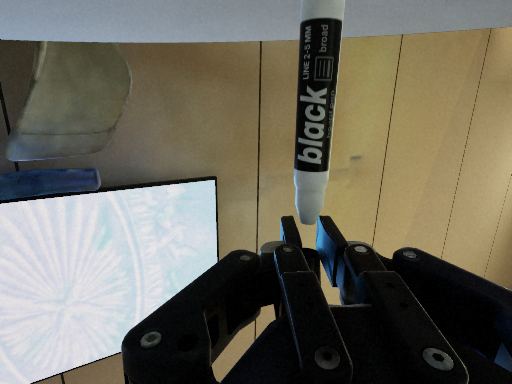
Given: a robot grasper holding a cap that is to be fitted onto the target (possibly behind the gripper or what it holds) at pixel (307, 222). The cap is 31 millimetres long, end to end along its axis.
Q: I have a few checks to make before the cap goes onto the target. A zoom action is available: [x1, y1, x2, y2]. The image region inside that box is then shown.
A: [260, 190, 360, 290]
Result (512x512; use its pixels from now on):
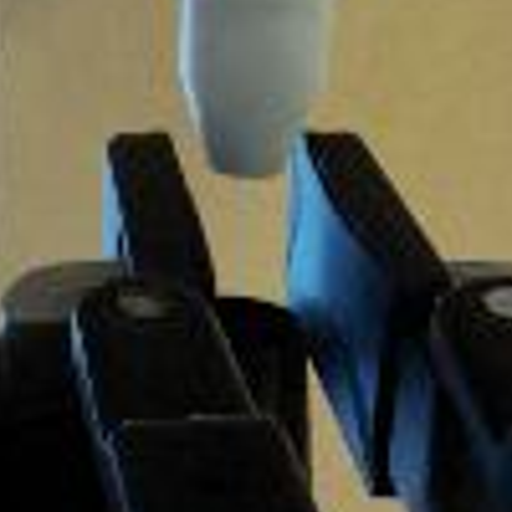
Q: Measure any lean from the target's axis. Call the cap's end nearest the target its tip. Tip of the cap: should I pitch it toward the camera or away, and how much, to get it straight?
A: Toward, 5.3°
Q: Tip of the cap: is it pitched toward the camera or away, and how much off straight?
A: Away, 5.3°
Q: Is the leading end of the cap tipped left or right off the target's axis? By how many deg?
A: Left, 0.8 degrees
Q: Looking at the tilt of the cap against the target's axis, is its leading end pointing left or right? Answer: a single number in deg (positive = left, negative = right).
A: 0.8
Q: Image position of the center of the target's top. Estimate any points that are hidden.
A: (245, 163)
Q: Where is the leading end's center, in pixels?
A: (234, 320)
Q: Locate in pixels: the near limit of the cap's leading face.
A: (232, 349)
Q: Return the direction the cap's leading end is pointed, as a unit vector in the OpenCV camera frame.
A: [0.02, -0.98, -0.19]
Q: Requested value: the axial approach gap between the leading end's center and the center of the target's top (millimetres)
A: 19.1 mm
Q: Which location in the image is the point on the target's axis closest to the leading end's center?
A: (234, 332)
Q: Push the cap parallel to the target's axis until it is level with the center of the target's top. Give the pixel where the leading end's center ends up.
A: (246, 154)
